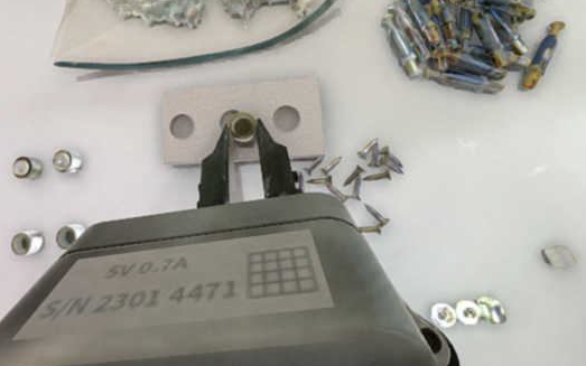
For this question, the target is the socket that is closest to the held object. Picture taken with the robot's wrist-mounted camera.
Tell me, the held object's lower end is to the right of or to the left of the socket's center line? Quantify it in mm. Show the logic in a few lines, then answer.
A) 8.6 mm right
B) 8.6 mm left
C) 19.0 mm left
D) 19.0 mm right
Leading end at x=244, y=129, socket at x=232, y=122
Gap along the axis ≈ 9.5 mm
Pushed straight in, it lands at x=247, y=131
Its miss has a component of 14.6 px right
Scale that way ≈ 1.69 px/mm
Offset = 14.6 / 1.69 = 8.6 mm
Answer: A

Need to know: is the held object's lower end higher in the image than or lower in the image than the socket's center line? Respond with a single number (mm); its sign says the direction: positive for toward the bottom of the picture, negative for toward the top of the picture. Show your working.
Leading end at x=244, y=129, socket at x=232, y=122
Gap along the axis ≈ 9.5 mm
Pushed straight in, it lands at x=247, y=131
Its miss has a component of 9.3 px toward the bottom of the picture
Scale that way ≈ 1.69 px/mm
Offset = 9.3 / 1.69 = 5.5 mm
Answer: 5.5

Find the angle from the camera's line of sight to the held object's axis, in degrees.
12
